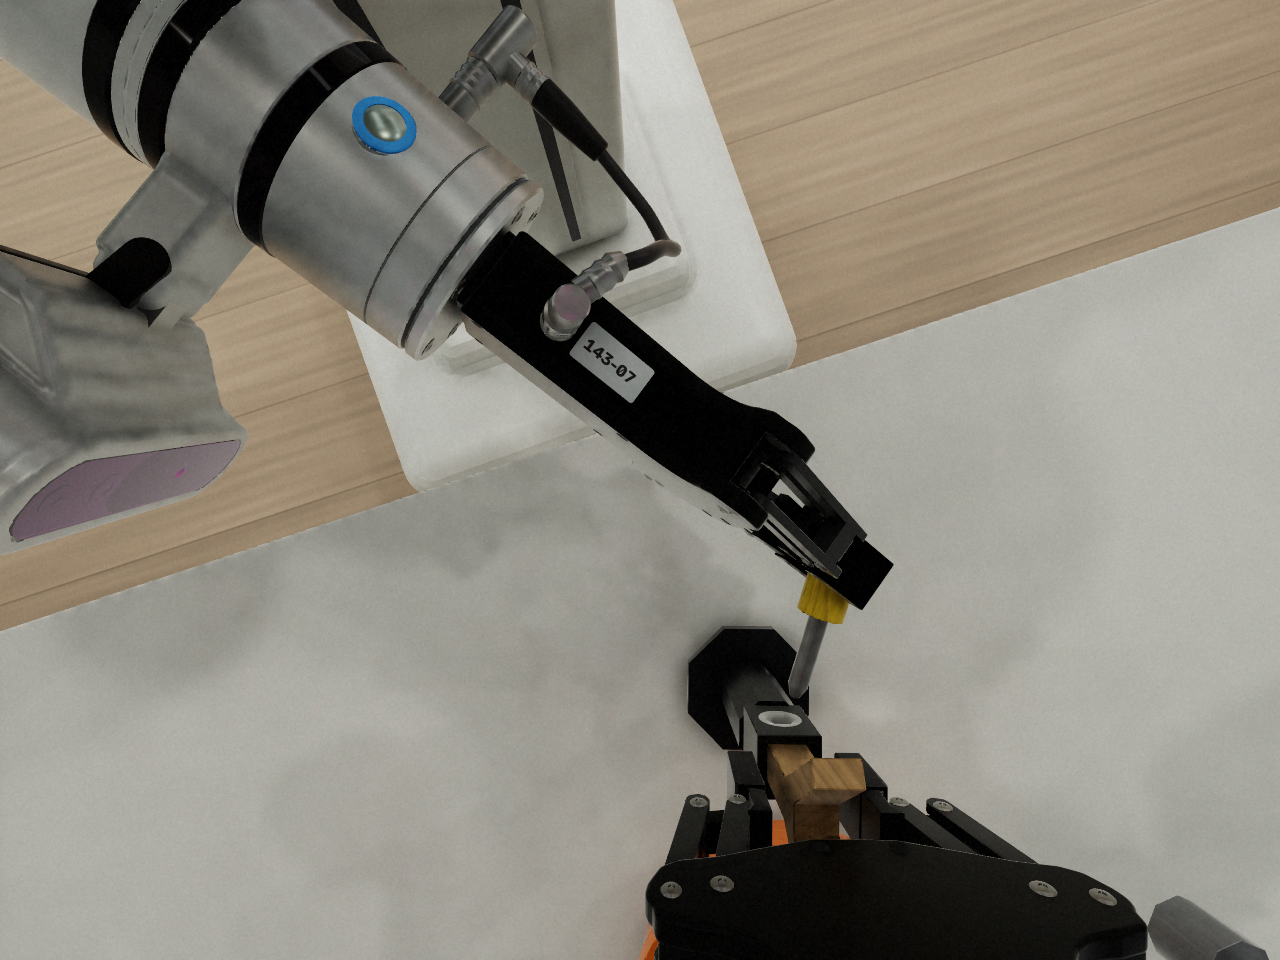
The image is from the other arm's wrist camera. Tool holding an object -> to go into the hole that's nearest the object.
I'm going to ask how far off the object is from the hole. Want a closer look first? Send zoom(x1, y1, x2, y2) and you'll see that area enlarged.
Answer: zoom(720, 600, 900, 780)
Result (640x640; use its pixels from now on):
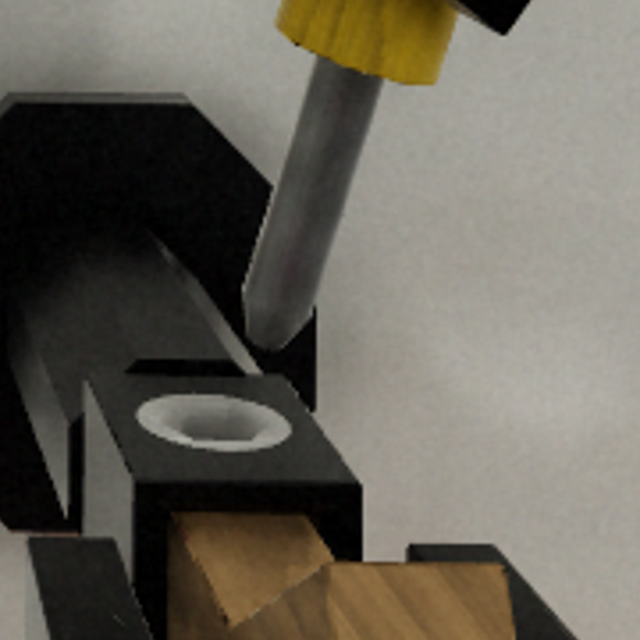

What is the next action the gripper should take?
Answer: Tilt the object's tail end 16° left, pivoting on its leading end. Move the object 4.5 mm left. Then guide it straight in.

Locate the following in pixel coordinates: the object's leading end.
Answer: (263, 344)

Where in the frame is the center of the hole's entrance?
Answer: (213, 421)

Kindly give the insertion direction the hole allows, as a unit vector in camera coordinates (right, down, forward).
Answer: [-0.01, 1.00, -0.02]

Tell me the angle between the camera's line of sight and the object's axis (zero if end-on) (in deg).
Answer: 74°

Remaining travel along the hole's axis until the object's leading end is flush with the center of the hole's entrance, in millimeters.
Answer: 7.6 mm

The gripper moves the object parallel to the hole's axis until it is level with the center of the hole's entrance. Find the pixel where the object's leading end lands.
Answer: (262, 427)

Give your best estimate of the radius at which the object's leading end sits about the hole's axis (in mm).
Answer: 4.5 mm
